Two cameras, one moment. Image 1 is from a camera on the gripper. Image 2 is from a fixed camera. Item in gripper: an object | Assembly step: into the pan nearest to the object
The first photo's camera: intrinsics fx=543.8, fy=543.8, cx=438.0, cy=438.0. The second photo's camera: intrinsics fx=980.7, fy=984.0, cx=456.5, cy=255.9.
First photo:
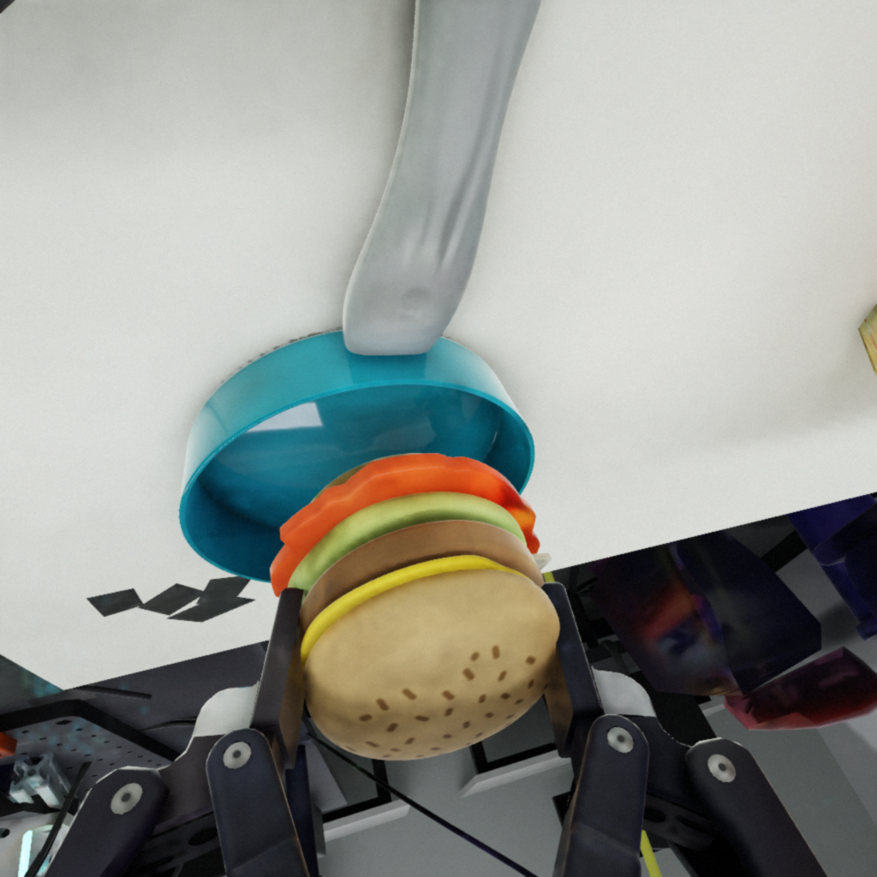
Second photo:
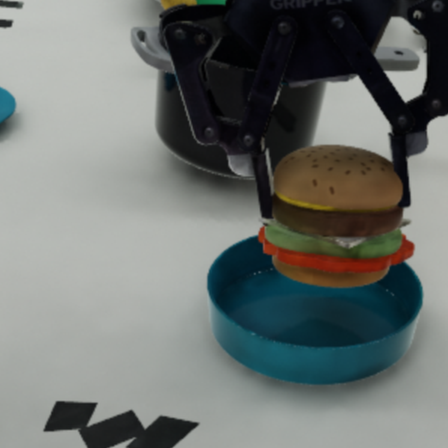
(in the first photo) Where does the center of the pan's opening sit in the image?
[370, 504]
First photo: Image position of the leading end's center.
[394, 520]
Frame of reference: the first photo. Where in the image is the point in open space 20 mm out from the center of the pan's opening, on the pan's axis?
[383, 559]
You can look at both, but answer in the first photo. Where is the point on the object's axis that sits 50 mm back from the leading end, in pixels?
[435, 667]
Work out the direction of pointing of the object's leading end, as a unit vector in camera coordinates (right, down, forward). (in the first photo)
[-0.26, -0.63, 0.73]
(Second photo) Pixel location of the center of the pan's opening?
[317, 284]
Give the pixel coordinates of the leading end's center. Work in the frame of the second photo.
[330, 268]
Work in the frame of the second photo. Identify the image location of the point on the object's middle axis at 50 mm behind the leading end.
[337, 177]
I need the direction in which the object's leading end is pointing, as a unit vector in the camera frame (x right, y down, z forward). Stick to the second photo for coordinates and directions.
[-0.12, 0.94, 0.32]
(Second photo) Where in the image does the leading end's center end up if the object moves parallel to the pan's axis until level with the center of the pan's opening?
[328, 282]
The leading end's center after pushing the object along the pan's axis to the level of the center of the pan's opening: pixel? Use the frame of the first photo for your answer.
[389, 497]
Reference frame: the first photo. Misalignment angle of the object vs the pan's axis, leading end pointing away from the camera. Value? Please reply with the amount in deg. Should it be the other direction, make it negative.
+12.1
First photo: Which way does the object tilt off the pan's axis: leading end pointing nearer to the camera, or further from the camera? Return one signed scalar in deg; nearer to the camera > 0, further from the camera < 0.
-12.1
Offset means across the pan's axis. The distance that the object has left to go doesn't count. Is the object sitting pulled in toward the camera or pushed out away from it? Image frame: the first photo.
Pulled in toward the camera, 1.4 mm.
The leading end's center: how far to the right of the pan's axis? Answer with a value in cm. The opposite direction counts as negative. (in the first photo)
+0.63
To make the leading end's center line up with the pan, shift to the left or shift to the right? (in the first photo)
Left
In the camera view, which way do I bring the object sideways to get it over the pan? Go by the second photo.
To the left
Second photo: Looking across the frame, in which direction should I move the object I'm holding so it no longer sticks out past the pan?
To the left.
